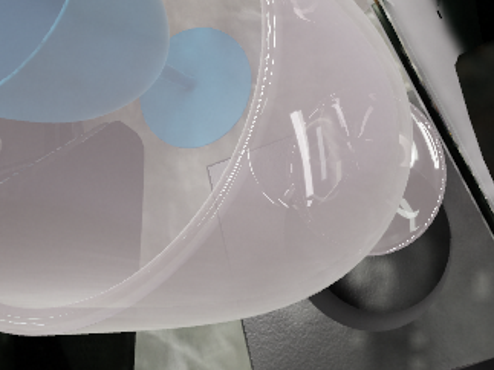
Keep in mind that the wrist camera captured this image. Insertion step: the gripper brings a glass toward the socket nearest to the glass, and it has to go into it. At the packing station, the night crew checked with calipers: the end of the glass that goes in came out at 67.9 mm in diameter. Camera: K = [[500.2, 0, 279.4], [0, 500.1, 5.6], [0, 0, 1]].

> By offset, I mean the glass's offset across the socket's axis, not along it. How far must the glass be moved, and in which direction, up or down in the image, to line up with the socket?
26.4 mm down
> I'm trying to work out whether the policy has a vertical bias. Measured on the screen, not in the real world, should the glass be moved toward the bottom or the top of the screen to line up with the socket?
Bottom
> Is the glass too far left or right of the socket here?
right
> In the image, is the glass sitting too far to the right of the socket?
Yes
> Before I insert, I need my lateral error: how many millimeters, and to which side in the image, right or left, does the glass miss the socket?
1.6 mm, right
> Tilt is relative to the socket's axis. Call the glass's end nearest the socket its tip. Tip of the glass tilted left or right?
Right
